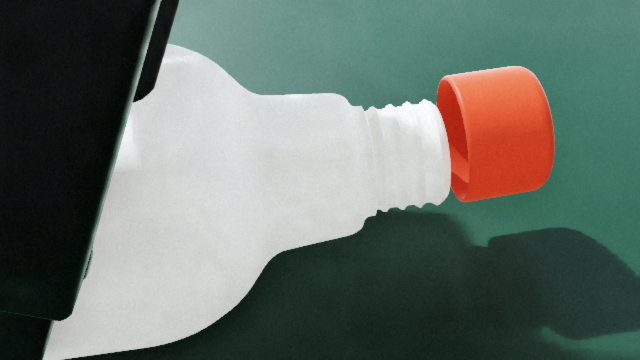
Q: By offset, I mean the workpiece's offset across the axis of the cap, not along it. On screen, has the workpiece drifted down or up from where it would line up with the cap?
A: Down
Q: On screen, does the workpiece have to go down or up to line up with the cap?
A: Up
